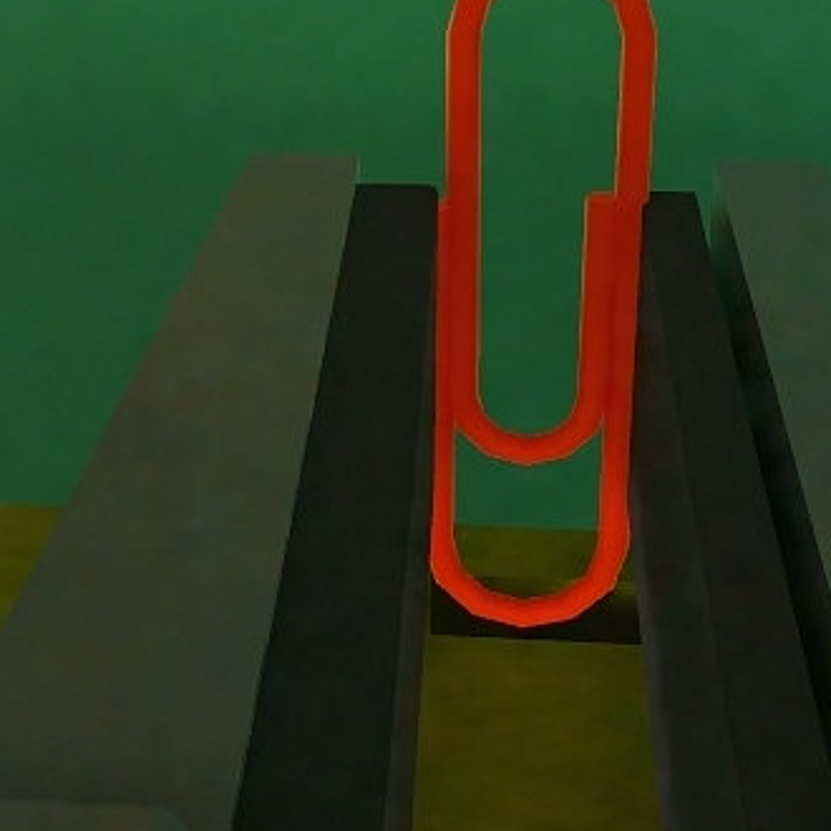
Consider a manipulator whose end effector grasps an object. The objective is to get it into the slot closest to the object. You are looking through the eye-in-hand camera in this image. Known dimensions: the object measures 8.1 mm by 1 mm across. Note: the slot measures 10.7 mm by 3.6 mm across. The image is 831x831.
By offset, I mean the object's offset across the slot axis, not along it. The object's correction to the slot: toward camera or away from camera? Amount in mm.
Away from camera, 4 mm.
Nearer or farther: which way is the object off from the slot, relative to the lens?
Nearer
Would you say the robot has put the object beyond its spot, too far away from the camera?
No
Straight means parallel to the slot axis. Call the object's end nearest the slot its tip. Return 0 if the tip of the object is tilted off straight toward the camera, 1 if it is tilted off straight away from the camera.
0
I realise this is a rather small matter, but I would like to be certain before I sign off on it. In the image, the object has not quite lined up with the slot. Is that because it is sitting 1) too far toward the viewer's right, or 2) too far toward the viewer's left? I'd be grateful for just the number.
2
